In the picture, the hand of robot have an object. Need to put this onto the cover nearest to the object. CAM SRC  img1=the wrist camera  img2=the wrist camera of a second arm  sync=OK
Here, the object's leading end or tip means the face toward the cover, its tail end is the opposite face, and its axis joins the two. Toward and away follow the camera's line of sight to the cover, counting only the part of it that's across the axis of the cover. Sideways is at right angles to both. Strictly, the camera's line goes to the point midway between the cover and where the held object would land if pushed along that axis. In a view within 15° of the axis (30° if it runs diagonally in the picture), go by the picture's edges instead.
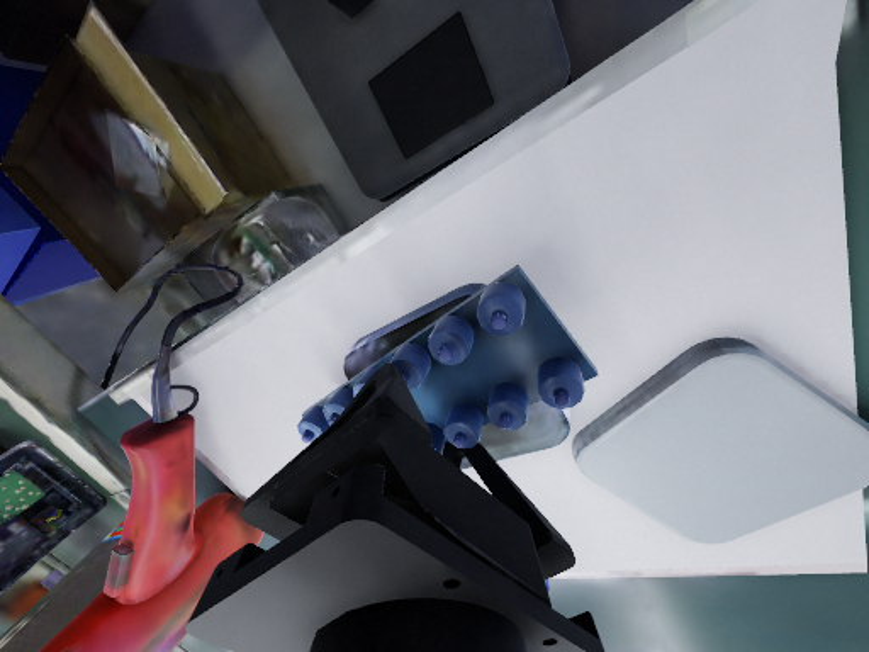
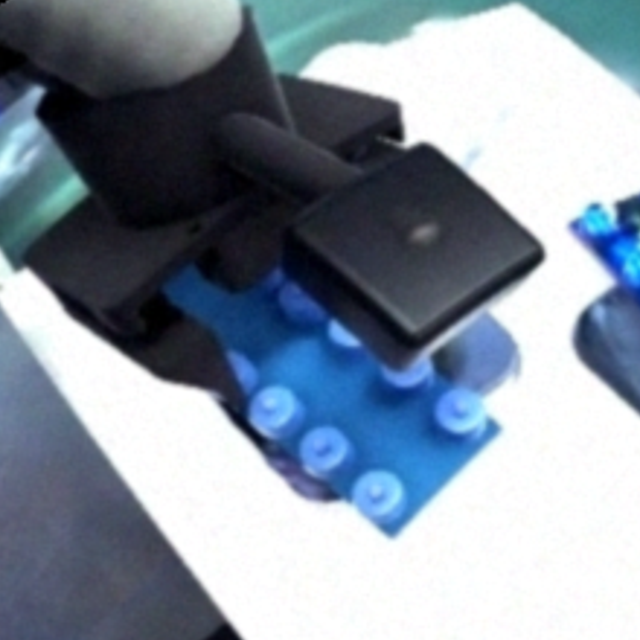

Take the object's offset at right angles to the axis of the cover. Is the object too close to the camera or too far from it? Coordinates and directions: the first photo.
Too close
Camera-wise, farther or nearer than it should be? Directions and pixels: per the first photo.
Nearer
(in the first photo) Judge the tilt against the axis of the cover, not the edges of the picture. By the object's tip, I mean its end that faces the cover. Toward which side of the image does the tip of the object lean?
Right
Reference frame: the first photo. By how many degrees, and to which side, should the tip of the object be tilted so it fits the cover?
2° to the left
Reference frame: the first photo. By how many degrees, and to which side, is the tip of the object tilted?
2° to the right
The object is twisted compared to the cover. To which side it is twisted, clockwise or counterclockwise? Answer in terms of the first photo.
Counterclockwise
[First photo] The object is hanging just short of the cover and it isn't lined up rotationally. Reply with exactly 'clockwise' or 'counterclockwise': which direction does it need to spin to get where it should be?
clockwise
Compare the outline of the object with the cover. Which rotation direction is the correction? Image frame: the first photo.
Clockwise
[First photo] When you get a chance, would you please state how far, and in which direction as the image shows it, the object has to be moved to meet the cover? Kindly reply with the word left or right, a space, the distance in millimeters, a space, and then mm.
right 16.4 mm
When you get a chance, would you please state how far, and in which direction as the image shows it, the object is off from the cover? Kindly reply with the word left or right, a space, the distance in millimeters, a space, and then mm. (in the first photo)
left 16.4 mm
